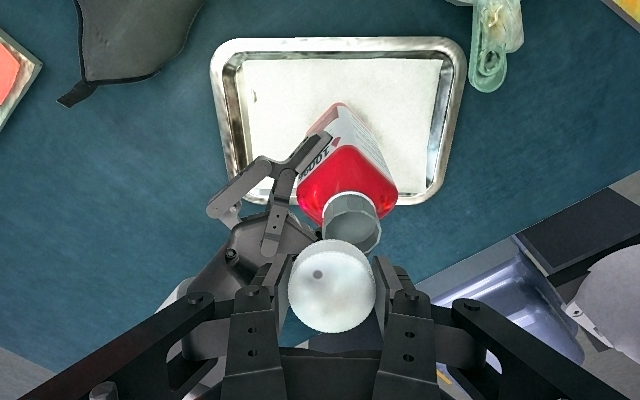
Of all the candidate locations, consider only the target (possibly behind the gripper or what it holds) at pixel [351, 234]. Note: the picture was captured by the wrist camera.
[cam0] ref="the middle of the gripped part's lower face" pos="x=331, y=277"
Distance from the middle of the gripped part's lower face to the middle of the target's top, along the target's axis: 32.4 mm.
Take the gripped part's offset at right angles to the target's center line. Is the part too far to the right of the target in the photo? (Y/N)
N

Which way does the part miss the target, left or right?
left

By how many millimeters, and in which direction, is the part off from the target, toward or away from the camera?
1.6 mm away from the camera

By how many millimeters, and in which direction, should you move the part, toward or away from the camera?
1.6 mm toward the camera

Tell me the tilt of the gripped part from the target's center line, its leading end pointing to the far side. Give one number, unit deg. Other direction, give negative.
+20

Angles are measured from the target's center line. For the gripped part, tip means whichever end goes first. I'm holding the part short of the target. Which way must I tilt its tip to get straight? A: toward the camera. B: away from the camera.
A
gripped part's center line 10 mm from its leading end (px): x=331, y=286
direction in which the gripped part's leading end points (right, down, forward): [0.03, -0.19, 0.98]
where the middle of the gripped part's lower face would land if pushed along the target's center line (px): x=330, y=237
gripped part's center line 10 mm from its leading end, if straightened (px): x=331, y=292
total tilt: 20°
